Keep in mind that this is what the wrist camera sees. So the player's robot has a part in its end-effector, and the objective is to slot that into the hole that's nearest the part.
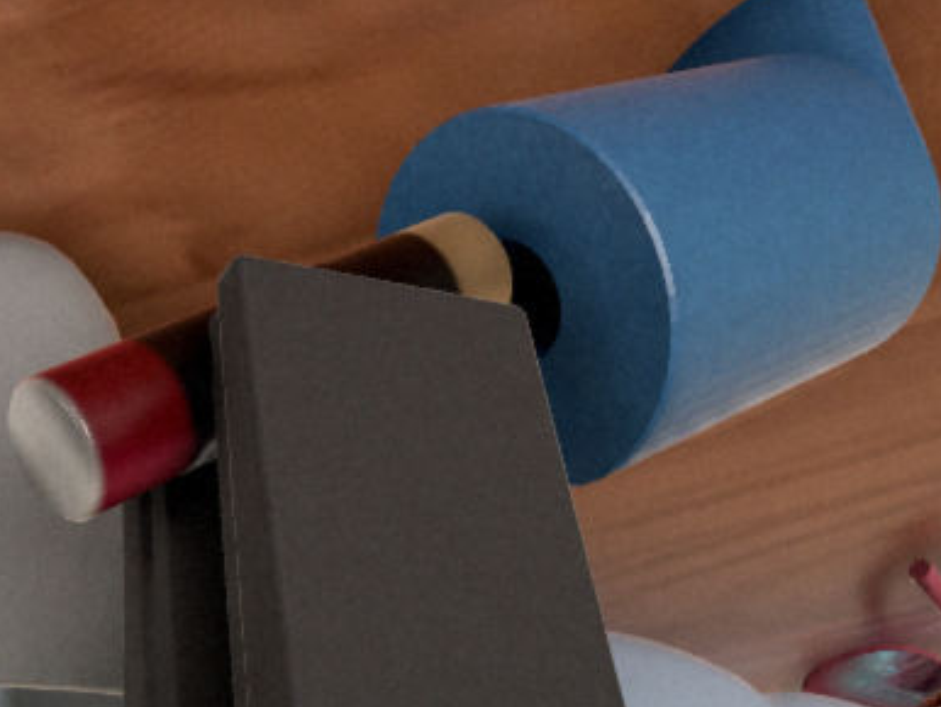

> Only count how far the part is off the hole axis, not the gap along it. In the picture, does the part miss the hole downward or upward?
It misses upward in the picture.
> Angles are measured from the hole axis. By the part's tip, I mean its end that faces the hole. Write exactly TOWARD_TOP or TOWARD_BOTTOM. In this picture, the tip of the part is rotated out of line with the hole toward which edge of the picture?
TOWARD_TOP
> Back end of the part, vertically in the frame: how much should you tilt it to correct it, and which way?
5.2°, up
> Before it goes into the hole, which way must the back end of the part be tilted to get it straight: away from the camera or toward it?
The back end must be tilted 1.6° toward the camera.
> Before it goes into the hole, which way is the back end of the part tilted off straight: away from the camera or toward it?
The back end is tilted 1.6° away from the camera.
